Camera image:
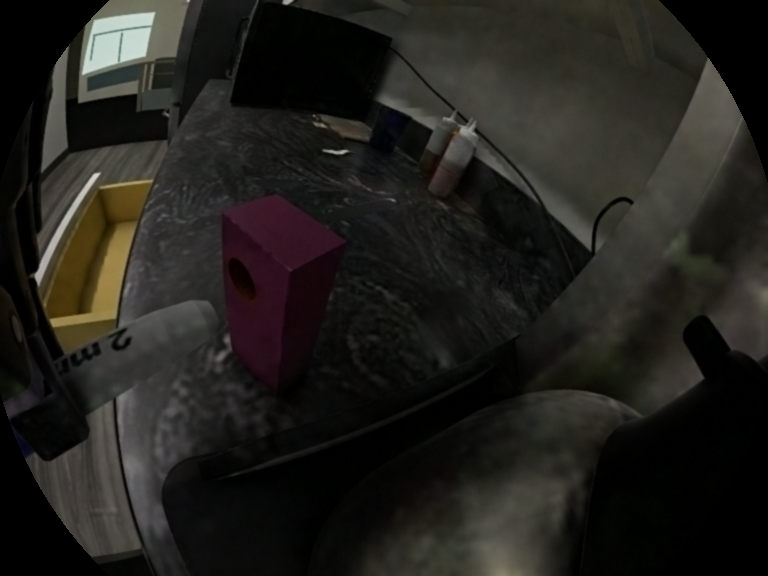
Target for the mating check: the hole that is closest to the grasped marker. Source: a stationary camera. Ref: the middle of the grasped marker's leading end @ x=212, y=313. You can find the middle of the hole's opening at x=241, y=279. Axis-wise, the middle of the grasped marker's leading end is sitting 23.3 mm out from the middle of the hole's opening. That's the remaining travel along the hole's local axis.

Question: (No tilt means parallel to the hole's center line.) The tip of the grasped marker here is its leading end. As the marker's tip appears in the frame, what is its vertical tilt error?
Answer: Tip tilted down
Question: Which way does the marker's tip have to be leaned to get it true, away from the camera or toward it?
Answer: Toward
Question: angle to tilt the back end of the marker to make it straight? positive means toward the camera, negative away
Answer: -4°
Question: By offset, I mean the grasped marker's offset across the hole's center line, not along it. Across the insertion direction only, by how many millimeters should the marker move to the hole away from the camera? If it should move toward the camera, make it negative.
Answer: +12.7 mm
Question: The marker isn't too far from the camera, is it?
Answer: No, it isn't.
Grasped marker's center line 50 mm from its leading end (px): x=95, y=375
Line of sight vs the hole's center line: 66°
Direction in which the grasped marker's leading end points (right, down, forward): [0.48, -0.34, 0.81]
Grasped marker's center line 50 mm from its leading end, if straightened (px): x=103, y=386
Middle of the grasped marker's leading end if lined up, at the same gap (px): x=198, y=303
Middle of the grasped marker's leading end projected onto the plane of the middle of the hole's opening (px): x=258, y=286
